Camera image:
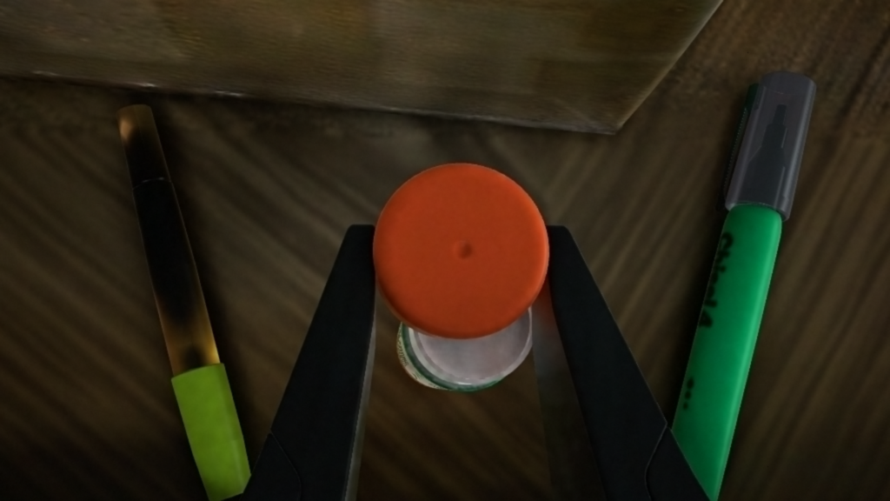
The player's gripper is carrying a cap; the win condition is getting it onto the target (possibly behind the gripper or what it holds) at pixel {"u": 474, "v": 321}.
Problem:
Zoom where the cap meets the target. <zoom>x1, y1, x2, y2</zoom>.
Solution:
<zoom>280, 100, 640, 460</zoom>
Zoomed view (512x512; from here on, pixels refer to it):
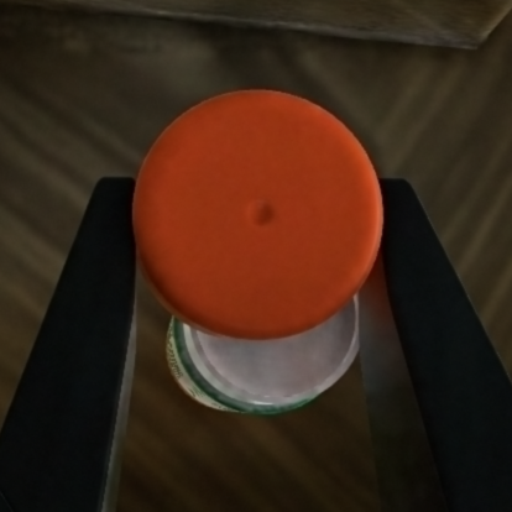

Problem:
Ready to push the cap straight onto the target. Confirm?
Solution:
No. Swing the cap's rear end 3 degrees toward the top of the picture, pivoting on its leading end. Move the cap 6 mm to the right and 9 mm toward the bottom of the picture. Then slide it straight on.
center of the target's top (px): (277, 314)
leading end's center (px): (242, 230)
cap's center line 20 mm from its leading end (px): (257, 215)
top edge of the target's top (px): (276, 225)

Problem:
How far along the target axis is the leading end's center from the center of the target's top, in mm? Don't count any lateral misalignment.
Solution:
Hard to tell from nearly end-on: probably 10 to 27 mm. A look from the side would settle it.
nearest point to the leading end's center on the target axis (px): (289, 306)
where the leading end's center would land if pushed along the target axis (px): (233, 245)
